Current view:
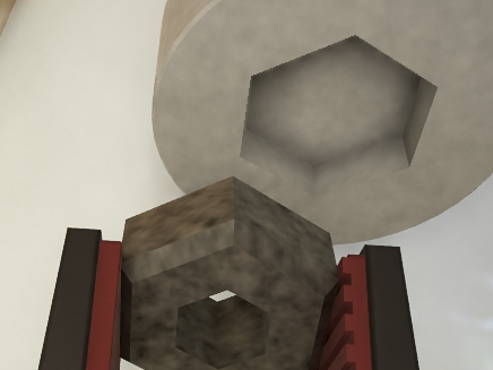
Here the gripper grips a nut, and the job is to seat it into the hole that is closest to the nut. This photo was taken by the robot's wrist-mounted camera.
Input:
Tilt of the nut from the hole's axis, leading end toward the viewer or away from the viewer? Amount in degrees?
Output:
away, 11°
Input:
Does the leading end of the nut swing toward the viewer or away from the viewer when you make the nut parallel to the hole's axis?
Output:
toward
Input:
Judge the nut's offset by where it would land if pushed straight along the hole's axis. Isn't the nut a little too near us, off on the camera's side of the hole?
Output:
No
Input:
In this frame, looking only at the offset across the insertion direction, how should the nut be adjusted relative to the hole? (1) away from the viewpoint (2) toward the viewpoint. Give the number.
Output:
2
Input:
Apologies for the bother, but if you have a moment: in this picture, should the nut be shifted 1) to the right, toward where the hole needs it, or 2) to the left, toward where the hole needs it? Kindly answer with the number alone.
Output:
1
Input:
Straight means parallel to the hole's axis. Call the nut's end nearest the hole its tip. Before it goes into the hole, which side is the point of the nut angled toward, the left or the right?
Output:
It's angled toward the left.
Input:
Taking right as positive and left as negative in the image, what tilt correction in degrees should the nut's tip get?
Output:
2°
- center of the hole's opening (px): [333, 123]
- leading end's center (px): [221, 264]
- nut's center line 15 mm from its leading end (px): [222, 329]
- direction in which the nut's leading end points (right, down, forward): [0.09, -0.58, 0.81]
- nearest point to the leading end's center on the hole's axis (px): [350, 249]
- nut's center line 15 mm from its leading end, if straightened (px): [220, 343]
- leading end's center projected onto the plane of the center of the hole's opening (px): [223, 142]
